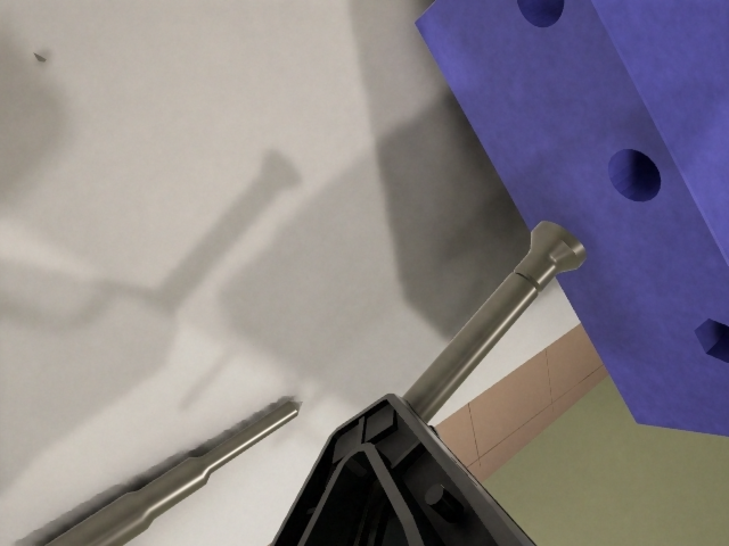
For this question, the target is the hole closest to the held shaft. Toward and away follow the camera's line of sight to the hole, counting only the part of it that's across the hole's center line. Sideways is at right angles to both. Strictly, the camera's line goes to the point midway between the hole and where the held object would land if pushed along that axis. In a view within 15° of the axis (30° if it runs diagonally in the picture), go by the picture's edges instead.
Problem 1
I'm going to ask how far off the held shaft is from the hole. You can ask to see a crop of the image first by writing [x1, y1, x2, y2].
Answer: [309, 10, 729, 430]
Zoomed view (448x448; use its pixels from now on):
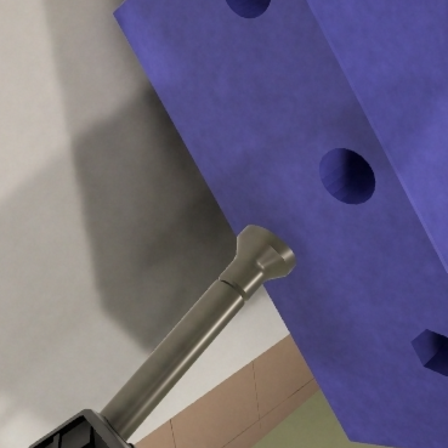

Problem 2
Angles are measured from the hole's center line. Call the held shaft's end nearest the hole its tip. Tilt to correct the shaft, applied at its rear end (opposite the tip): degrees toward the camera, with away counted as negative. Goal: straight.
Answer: 15°

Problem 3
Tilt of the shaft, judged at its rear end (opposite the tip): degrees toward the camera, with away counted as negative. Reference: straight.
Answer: -15°

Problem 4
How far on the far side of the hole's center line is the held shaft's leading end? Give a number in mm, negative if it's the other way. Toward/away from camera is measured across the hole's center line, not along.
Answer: -3

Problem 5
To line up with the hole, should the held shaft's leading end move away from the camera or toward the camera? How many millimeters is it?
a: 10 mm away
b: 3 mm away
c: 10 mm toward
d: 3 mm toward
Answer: b

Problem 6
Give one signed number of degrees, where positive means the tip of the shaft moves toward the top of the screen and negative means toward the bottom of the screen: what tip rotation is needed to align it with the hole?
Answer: -11
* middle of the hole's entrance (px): [346, 176]
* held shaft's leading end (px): [271, 244]
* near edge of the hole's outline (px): [366, 161]
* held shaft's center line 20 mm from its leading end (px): [193, 333]
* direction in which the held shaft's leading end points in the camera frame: [0.67, -0.72, 0.16]
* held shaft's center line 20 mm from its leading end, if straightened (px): [187, 308]
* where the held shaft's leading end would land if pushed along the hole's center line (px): [362, 175]
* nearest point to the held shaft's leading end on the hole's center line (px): [256, 243]
